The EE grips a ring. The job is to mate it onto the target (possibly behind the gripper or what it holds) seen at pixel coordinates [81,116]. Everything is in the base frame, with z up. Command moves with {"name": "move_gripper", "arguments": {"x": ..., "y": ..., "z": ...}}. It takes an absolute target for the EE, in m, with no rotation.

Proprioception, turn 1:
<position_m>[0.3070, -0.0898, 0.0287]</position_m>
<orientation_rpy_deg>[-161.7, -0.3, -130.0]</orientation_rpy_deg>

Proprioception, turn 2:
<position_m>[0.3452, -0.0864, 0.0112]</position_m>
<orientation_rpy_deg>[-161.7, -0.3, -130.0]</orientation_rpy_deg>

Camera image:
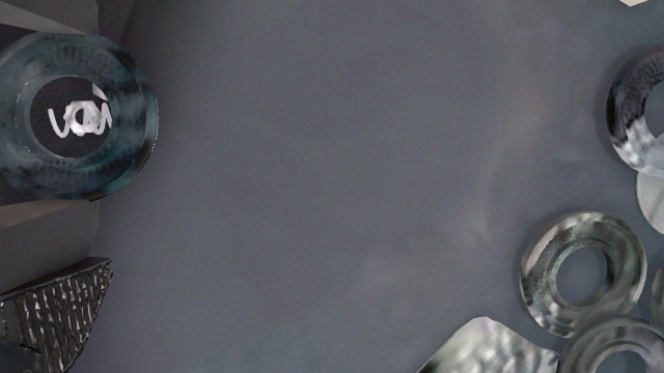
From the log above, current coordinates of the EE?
[0.3452, -0.0864, 0.0112]

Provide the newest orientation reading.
[-161.7, -0.3, -130.0]

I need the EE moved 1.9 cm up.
{"name": "move_gripper", "arguments": {"x": 0.3452, "y": -0.0864, "z": 0.0302}}
